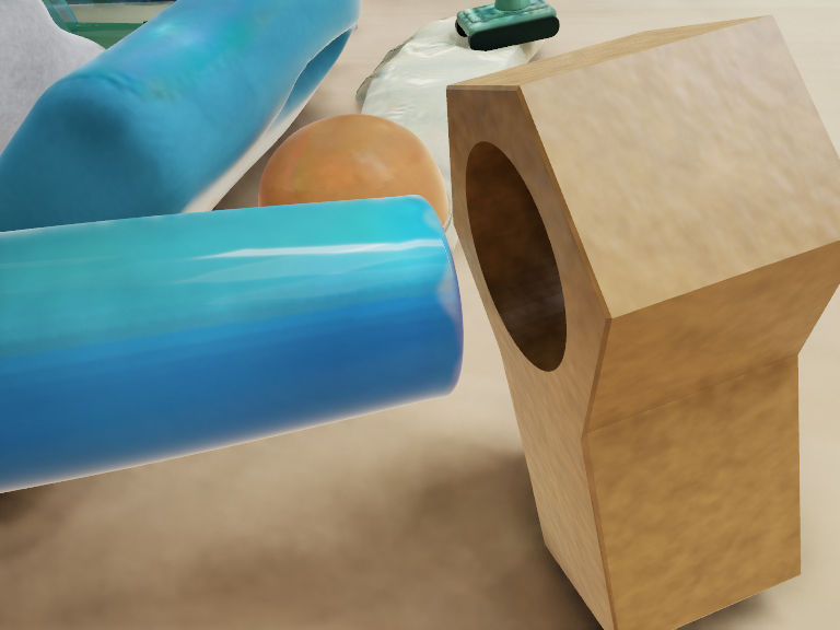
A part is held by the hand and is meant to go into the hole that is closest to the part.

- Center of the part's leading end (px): (431, 295)
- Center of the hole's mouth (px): (510, 259)
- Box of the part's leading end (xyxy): [404, 194, 466, 396]
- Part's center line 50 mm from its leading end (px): (188, 333)
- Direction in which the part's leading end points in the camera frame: [0.96, -0.15, 0.24]
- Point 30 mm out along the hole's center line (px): (372, 303)
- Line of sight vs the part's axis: 74.8°
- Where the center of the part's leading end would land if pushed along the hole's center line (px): (503, 272)
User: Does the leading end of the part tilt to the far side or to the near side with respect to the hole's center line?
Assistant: Far side
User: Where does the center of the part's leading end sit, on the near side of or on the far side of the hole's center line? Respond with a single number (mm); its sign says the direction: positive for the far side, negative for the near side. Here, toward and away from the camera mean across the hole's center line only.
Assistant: 7.3
